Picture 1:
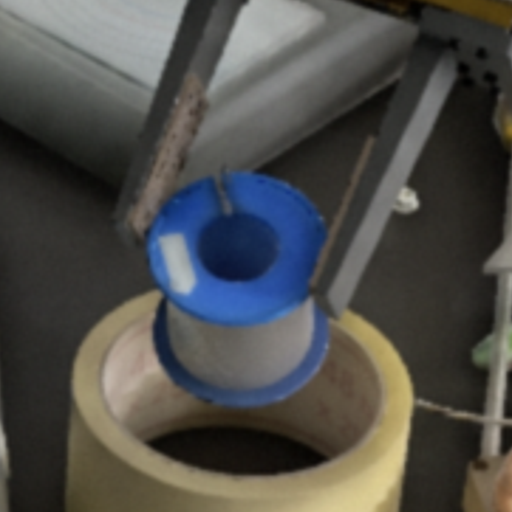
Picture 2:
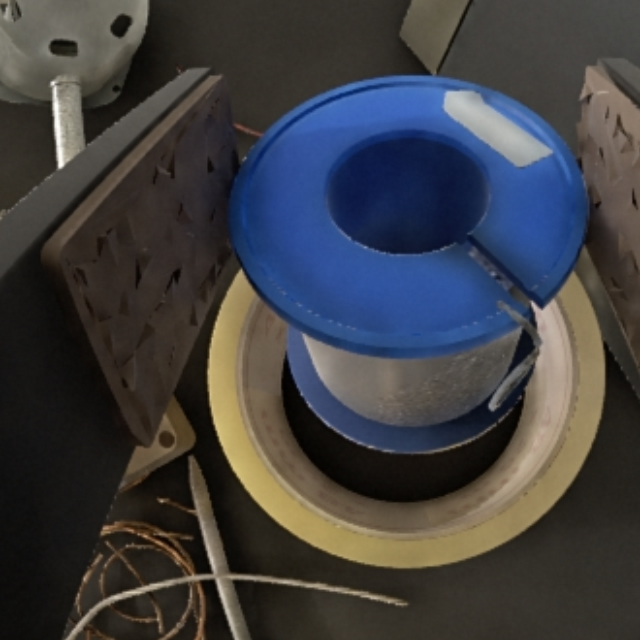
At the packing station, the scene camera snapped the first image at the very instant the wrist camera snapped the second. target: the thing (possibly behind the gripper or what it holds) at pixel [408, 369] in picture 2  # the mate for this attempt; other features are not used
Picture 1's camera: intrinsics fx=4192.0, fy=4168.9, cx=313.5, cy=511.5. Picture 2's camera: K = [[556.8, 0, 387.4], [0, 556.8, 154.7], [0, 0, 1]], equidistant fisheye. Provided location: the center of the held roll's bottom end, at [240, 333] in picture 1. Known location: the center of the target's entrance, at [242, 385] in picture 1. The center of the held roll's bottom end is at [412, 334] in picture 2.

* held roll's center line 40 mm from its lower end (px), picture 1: [238, 255]
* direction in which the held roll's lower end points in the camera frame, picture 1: [0.00, 0.50, 0.86]
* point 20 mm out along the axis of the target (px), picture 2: [410, 361]
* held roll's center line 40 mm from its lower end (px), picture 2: [408, 204]
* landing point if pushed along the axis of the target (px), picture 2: [409, 347]
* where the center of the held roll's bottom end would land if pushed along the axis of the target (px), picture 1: [234, 394]
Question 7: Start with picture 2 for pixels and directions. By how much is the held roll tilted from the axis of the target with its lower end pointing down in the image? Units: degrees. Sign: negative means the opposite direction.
19
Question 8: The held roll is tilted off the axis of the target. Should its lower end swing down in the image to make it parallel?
no
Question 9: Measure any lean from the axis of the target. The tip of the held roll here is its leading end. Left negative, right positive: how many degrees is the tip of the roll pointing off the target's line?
2°
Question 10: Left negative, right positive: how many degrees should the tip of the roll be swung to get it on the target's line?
-2°
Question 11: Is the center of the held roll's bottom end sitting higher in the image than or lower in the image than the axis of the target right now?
higher
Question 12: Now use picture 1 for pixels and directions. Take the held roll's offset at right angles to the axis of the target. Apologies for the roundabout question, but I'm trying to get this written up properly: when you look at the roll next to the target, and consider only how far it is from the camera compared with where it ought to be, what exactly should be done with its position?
Move it farther from the camera
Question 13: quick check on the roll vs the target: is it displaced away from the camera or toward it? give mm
toward the camera, 4.7 mm
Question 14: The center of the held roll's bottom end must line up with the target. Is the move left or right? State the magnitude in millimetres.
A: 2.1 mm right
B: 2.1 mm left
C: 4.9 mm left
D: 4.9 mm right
A
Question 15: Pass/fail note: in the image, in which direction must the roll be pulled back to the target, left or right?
Right
